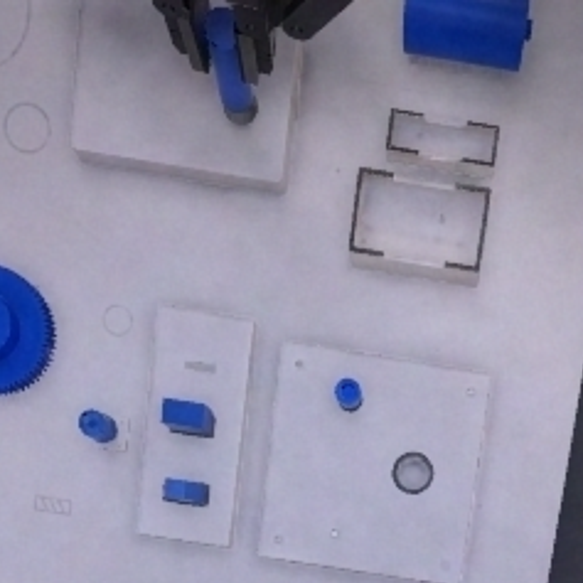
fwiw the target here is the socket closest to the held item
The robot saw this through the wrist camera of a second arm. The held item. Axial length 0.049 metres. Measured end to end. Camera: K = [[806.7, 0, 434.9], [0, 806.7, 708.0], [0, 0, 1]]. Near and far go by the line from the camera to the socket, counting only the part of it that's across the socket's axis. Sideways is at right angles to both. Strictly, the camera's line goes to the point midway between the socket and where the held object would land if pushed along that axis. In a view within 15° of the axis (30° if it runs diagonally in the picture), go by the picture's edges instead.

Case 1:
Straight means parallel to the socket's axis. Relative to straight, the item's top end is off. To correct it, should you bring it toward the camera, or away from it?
away
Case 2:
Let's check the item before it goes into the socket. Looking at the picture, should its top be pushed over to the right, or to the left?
Left
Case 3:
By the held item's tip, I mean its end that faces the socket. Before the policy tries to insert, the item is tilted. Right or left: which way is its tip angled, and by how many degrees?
Left, 6 degrees
